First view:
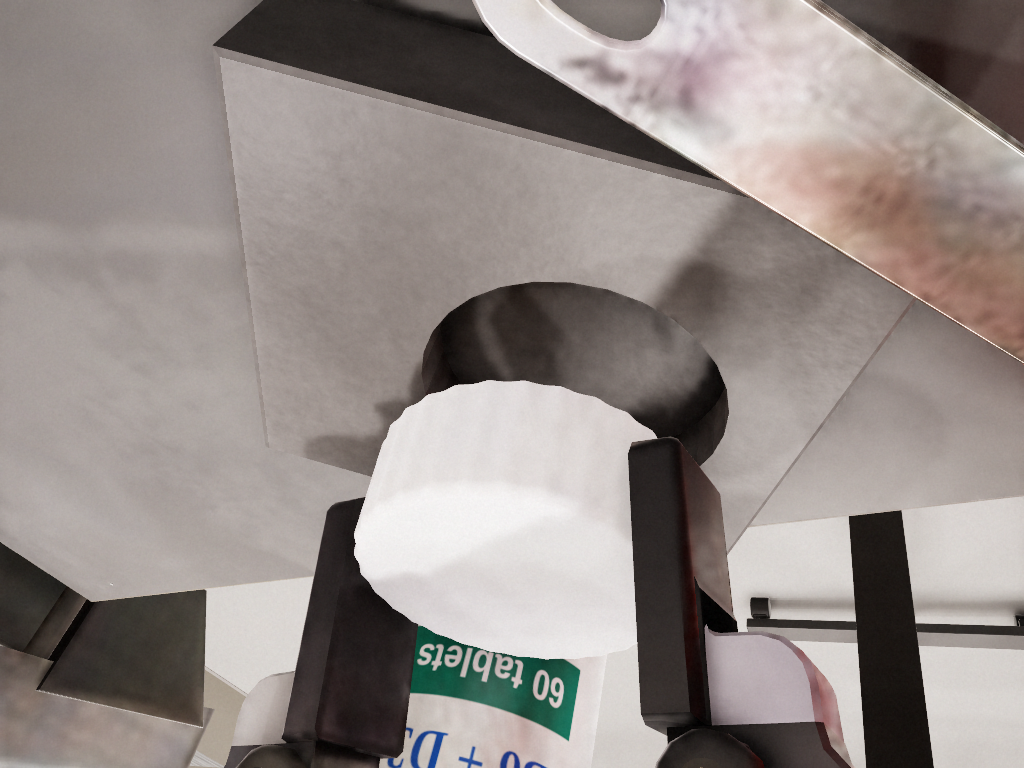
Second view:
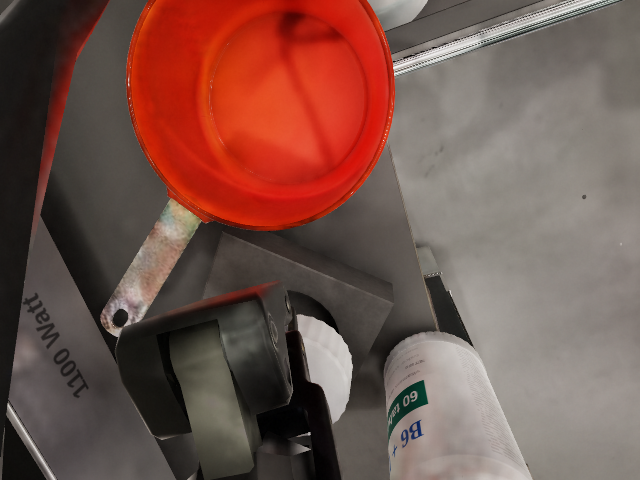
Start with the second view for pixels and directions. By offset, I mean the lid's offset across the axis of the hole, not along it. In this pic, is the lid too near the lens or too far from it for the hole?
Too far

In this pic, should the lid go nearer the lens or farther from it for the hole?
Nearer

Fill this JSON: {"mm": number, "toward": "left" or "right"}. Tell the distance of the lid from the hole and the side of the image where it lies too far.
{"mm": 9, "toward": "right"}

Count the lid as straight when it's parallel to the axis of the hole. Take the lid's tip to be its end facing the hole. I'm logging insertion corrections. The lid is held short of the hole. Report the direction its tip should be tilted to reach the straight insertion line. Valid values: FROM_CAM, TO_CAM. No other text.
TO_CAM

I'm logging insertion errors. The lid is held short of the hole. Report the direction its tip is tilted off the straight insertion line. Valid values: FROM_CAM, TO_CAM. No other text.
FROM_CAM
